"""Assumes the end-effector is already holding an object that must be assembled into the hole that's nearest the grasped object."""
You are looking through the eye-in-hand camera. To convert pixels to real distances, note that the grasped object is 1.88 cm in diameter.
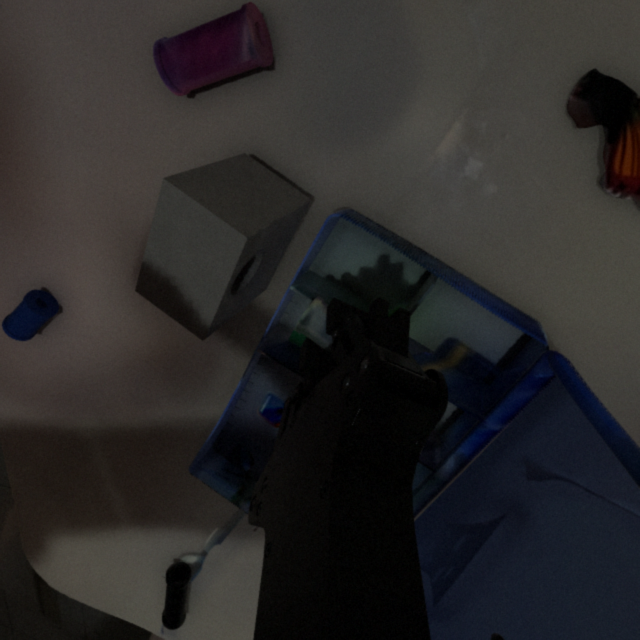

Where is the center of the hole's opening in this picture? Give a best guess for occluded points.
[246, 274]
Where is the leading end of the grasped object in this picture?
[306, 312]
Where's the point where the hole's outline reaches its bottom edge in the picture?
[231, 295]
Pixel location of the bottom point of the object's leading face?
[294, 330]
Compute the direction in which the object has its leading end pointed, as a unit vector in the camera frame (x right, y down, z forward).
[-0.82, -0.57, 0.06]
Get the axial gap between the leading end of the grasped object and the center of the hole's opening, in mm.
33.6 mm
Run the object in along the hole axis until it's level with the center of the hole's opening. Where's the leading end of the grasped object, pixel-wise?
[247, 270]
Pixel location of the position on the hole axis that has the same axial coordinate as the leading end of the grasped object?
[304, 316]
